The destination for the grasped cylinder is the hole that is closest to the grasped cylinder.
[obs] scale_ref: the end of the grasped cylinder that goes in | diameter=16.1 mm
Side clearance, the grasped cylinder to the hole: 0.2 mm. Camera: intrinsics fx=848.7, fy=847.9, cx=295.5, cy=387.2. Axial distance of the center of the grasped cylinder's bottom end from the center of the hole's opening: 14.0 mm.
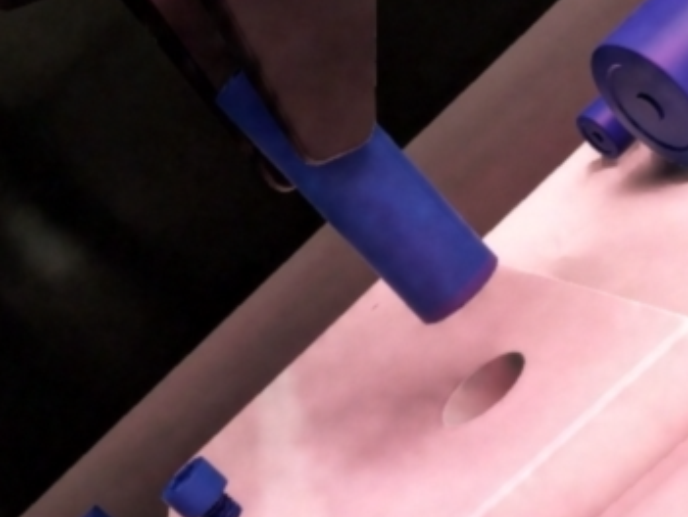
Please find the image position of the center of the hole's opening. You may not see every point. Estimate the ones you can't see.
(482, 387)

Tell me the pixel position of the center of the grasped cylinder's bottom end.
(461, 292)

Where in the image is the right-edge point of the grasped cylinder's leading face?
(498, 258)

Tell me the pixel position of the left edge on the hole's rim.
(444, 420)

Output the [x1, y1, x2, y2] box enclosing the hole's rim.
[443, 351, 524, 424]

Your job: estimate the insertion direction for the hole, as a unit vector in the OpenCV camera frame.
[0.69, 0.69, 0.24]

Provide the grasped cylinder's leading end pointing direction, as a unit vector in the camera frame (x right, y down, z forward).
[0.70, 0.69, 0.20]

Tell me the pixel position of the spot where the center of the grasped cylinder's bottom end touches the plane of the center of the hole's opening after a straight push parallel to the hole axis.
(514, 351)

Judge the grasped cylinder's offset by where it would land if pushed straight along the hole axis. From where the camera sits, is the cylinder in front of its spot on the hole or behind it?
behind

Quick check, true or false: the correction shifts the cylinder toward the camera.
True

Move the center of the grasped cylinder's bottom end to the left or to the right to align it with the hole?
left

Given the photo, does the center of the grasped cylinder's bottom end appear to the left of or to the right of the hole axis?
right

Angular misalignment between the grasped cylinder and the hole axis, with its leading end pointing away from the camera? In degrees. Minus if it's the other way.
-2
